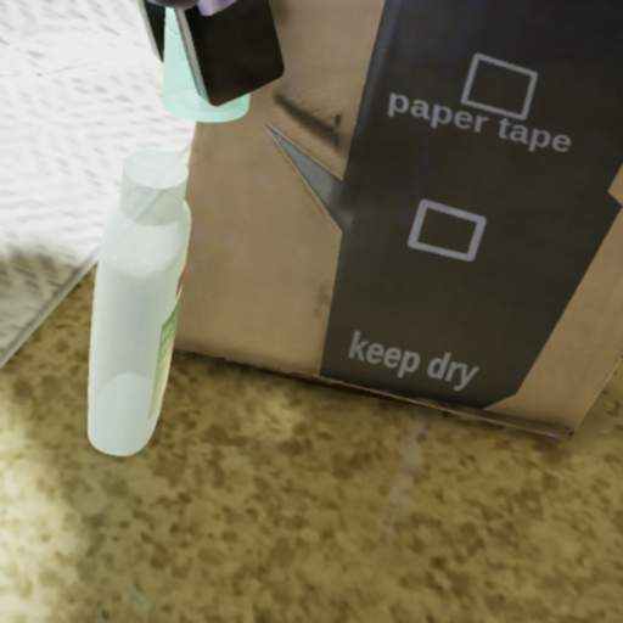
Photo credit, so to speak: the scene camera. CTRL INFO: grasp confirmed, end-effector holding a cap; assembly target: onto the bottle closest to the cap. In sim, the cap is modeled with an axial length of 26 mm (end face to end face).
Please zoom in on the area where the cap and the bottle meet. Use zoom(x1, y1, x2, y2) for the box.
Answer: zoom(70, 20, 300, 250)
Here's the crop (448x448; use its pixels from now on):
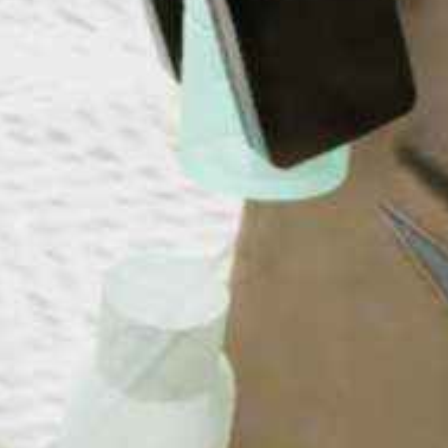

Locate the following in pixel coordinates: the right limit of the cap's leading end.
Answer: [347, 174]

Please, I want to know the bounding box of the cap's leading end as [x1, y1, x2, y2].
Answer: [178, 135, 346, 202]

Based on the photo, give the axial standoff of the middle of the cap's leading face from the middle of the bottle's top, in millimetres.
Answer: 20.7 mm

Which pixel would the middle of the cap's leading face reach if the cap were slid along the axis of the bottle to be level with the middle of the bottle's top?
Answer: [243, 292]

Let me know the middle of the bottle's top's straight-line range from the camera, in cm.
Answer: 30.0 cm

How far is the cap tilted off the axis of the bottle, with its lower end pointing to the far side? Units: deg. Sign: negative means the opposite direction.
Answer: -11

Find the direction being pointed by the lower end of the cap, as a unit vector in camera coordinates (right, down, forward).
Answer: [-0.11, 0.84, 0.54]

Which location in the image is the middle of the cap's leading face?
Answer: [263, 167]

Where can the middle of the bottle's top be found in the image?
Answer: [166, 290]

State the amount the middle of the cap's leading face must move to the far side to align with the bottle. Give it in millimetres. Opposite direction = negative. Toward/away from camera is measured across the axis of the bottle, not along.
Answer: -2.3

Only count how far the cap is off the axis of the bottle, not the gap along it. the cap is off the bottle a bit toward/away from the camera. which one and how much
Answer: away, 2.3 mm
